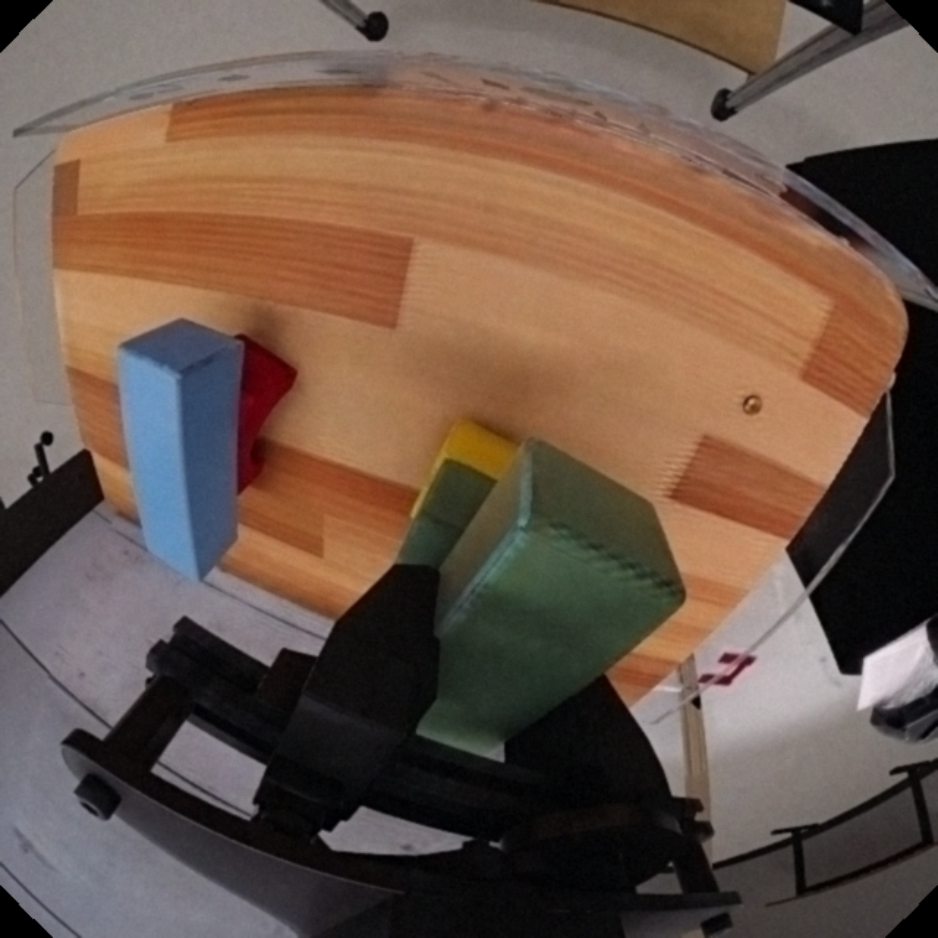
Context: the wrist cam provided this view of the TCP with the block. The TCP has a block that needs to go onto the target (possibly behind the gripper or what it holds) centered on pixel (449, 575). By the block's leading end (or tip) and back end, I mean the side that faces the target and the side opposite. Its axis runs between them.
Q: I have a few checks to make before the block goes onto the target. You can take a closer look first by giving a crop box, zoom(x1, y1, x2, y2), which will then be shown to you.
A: zoom(330, 340, 730, 740)
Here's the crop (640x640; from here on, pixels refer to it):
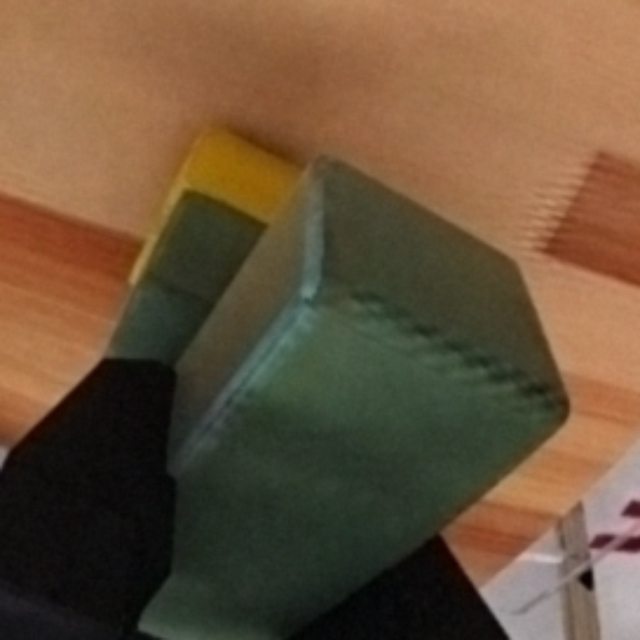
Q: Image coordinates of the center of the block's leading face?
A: [250, 425]
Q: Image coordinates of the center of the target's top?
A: [190, 377]
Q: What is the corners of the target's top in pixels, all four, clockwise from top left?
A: [127, 276], [313, 352], [243, 457], [87, 395]
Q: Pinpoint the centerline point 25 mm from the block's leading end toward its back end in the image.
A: [231, 562]
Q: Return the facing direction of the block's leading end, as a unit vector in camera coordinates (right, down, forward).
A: [0.13, -0.45, 0.88]
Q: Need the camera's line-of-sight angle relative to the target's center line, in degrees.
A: 47.7°
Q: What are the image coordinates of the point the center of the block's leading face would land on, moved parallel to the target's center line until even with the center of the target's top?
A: [259, 388]
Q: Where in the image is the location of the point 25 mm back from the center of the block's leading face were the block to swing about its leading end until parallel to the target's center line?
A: [216, 568]
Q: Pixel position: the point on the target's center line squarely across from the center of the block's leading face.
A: [178, 413]
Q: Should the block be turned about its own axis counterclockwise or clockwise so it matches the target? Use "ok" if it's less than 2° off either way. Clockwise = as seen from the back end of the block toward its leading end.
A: counterclockwise
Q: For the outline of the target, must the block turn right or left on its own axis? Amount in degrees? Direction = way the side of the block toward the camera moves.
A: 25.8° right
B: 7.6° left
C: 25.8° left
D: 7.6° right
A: B
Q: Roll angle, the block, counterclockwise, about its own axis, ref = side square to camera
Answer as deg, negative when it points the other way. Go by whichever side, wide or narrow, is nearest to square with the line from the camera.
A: -23.9
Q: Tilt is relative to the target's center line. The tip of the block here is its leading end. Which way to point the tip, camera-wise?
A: Toward the camera.
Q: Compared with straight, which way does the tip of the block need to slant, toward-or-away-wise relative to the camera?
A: Toward the camera
